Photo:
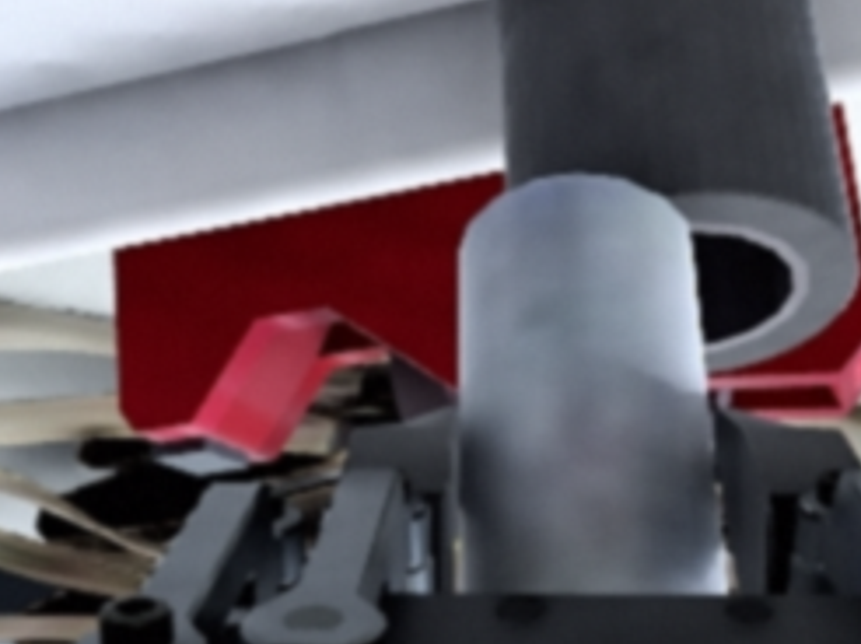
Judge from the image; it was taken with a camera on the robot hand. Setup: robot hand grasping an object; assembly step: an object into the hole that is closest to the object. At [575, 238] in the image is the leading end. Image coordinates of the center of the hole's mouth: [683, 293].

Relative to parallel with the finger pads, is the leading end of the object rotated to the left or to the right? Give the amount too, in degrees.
left, 1°
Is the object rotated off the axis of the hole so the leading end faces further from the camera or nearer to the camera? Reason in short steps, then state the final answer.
If it were straight, the object would be seen about 56° from end-on
It's seen about 53° from end-on
Its tail end leans 56 - 53 = 3° nearer to the camera, so its leading end points further from the camera
Final answer: further
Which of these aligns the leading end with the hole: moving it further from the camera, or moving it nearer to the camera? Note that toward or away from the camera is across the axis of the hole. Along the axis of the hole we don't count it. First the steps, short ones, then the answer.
Leading end at [575, 238], hole at [683, 293]
Gap along the axis ≈ 2.4 mm
Pushed straight in, it lands at [574, 225]
Its miss has a component of 77.3 px nearer to the camera
Scale that way ≈ 3.36 px/mm
Offset = 77.3 / 3.36 = 23.0 mm
Final answer: further
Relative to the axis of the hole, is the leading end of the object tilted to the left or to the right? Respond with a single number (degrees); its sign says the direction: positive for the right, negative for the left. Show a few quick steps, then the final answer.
Leading end at [575, 238]
50 mm back along its center line: [590, 528]
If it were straight, that would be at [595, 536]
The difference has a component of 3.6 px to the left
At about 7.24 px/mm, that's 3.6 / 7.24 = 0.5 mm
Its tail end leans asin(0.5 / 50) = 1° that way, so its leading end points to the right
Final answer: 1
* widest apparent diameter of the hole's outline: 220 px
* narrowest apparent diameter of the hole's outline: 114 px
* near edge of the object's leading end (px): [566, 168]
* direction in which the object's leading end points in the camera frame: [-0.01, -0.81, 0.58]
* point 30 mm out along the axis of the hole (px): [701, 454]
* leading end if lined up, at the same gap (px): [685, 305]
